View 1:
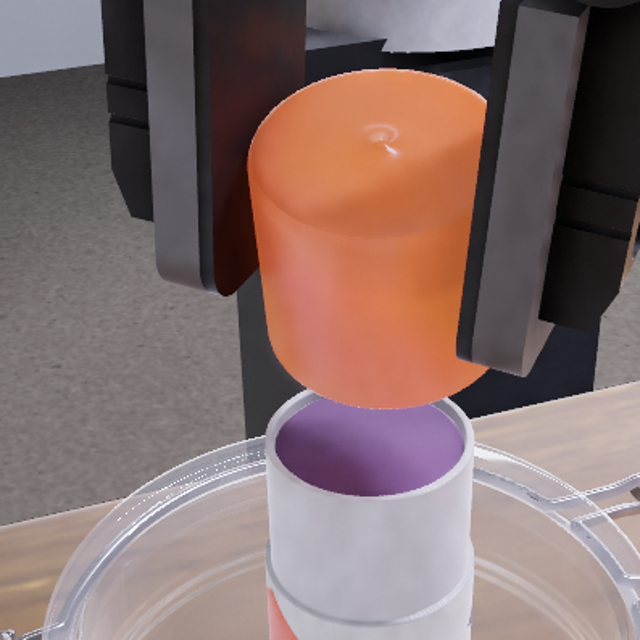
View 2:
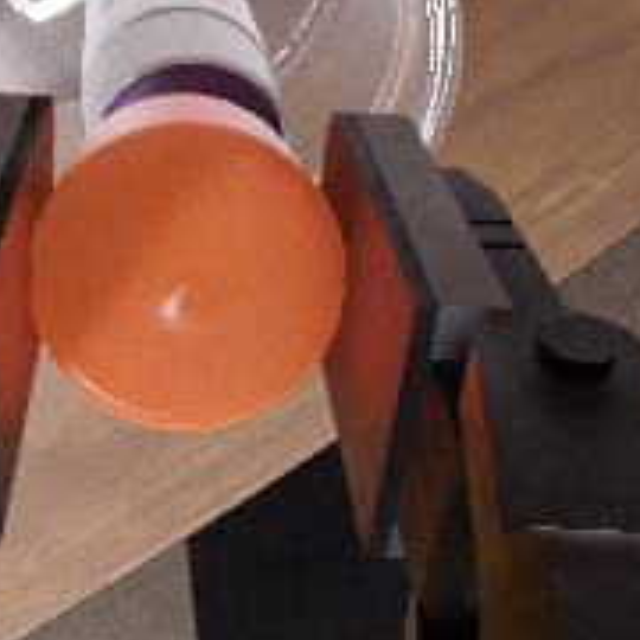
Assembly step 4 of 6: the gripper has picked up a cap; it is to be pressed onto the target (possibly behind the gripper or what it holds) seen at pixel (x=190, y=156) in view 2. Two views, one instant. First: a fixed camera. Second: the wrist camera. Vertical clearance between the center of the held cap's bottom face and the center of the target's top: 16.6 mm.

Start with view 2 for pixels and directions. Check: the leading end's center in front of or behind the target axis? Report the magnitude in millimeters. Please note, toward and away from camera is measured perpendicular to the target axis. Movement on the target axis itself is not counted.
0.1 mm behind
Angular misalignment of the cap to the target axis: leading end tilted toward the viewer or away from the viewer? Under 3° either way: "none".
Away
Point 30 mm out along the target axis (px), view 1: (369,209)
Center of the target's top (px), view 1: (369,434)
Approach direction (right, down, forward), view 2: [-0.10, -0.43, 0.90]
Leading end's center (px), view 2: (182,223)
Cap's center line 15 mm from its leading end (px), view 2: (185,257)
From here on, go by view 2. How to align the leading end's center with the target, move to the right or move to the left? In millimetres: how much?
2.1 mm right
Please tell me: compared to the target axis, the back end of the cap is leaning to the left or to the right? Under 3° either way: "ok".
ok
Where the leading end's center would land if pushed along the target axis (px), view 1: (387,435)
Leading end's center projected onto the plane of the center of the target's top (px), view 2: (173,160)
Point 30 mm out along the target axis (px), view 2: (214,283)
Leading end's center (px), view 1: (388,316)
